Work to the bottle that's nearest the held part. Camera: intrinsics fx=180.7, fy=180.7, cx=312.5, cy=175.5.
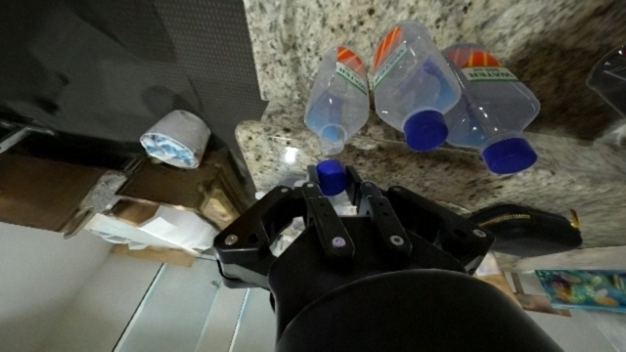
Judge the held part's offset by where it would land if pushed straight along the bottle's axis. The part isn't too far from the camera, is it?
Yes, it is.
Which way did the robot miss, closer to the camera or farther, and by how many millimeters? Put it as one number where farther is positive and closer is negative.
+9.2 mm
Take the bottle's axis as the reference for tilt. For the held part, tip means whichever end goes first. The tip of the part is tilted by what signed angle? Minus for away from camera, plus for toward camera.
-17°
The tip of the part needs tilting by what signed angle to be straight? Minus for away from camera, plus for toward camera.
+17°
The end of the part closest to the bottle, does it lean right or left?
It leans left.
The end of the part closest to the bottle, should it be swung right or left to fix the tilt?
It should be swung right.
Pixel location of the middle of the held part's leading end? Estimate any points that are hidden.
(329, 172)
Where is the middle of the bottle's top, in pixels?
(331, 146)
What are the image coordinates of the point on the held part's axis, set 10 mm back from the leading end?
(330, 179)
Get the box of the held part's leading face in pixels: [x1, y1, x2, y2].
[313, 159, 345, 184]
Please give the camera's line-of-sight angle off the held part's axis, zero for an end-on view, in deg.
38
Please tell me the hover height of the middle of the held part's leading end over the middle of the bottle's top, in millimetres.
26.4
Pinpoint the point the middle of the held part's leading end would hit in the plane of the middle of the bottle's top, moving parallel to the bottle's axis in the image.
(331, 152)
